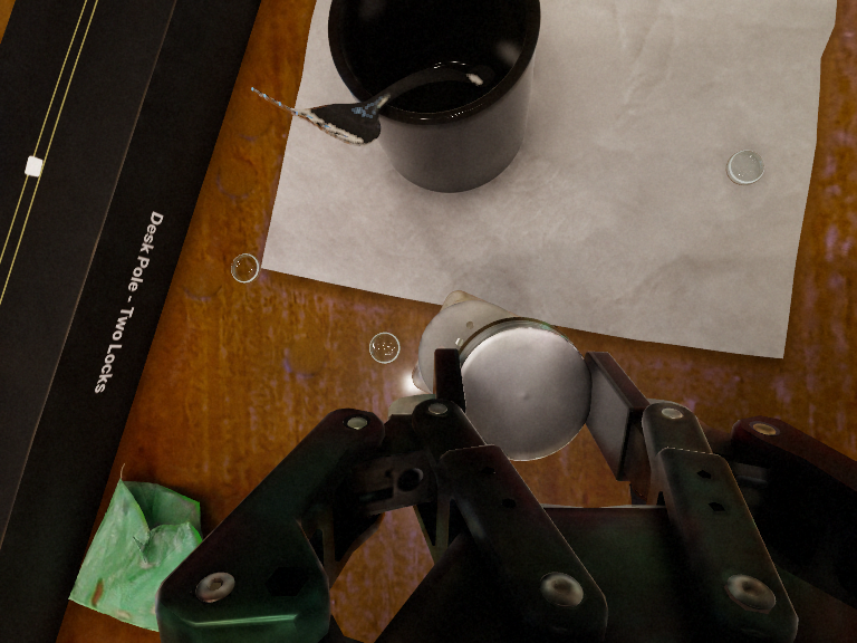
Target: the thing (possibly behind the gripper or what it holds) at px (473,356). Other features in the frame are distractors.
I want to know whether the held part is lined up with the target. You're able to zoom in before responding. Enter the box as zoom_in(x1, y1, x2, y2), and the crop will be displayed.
zoom_in(320, 220, 710, 610)
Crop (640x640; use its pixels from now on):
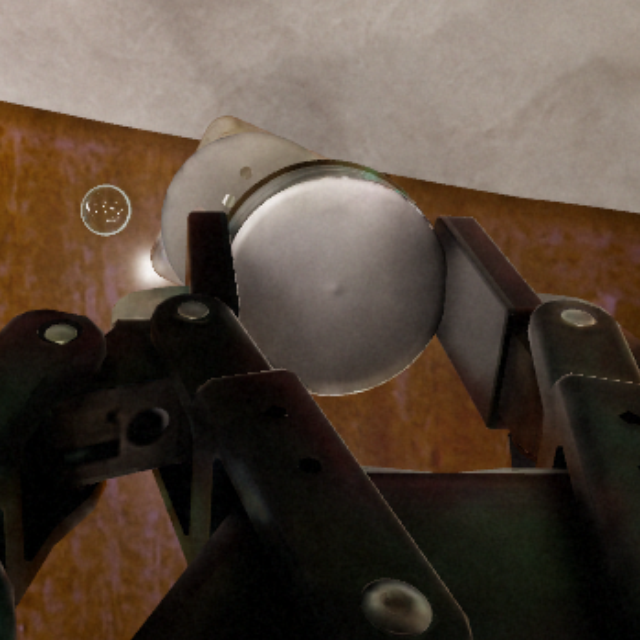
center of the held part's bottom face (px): (322, 269)
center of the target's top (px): (251, 223)
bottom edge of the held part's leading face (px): (318, 375)
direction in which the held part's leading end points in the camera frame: [-0.02, -0.17, 0.99]
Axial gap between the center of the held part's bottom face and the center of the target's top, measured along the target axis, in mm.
Unclear from nearly end-on: probably 8 to 29 mm. A look from the side would settle it.
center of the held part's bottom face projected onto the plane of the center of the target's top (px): (319, 264)
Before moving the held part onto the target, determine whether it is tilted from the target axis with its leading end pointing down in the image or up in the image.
up
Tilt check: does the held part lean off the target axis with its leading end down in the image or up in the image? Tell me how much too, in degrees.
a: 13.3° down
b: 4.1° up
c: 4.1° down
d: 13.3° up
d
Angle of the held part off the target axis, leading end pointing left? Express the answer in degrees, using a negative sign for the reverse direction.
8.1
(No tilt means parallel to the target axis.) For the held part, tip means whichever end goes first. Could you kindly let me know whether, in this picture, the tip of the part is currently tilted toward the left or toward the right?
The tip is tilted toward the left.
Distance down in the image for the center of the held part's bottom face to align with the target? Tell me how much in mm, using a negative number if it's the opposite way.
-8.8
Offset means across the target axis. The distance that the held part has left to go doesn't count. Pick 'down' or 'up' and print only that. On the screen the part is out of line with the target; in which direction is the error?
down
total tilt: 15.7°
